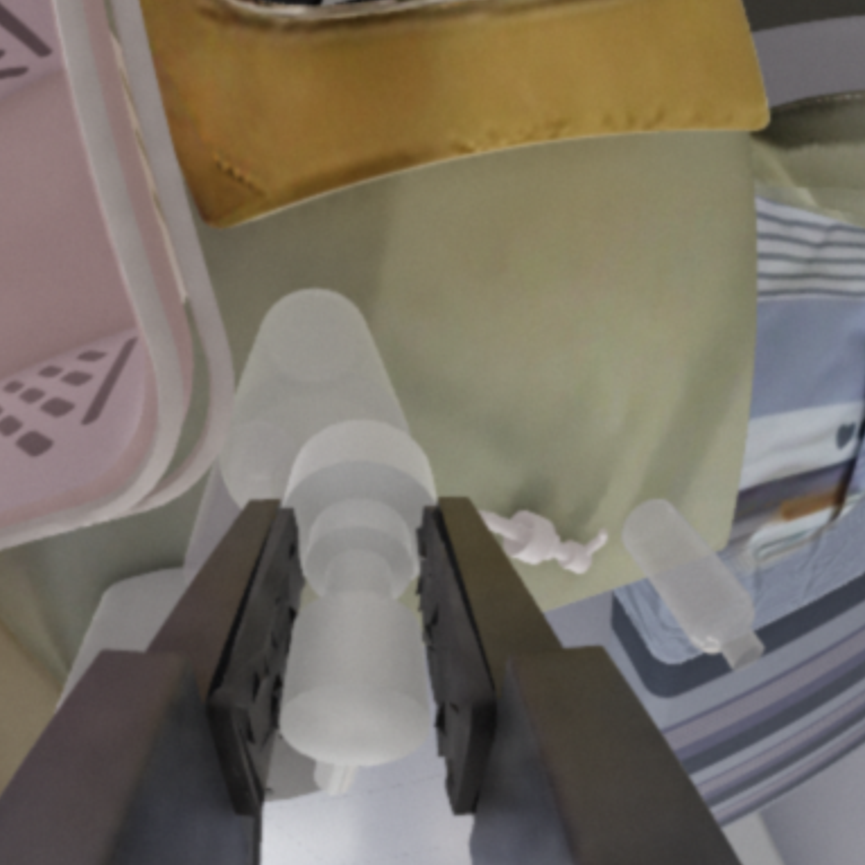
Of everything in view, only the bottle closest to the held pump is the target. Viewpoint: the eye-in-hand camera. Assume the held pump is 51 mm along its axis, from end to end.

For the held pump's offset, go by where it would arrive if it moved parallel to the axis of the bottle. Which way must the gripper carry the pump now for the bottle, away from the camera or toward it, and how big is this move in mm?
Away from the camera, 10 mm.
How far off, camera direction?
10 mm too close to the camera.
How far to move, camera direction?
10 mm away from the camera.
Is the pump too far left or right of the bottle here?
right
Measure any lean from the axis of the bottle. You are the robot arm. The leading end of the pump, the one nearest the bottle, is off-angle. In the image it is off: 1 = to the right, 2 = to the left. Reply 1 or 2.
1
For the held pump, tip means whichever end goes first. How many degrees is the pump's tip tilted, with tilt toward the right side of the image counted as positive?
7°
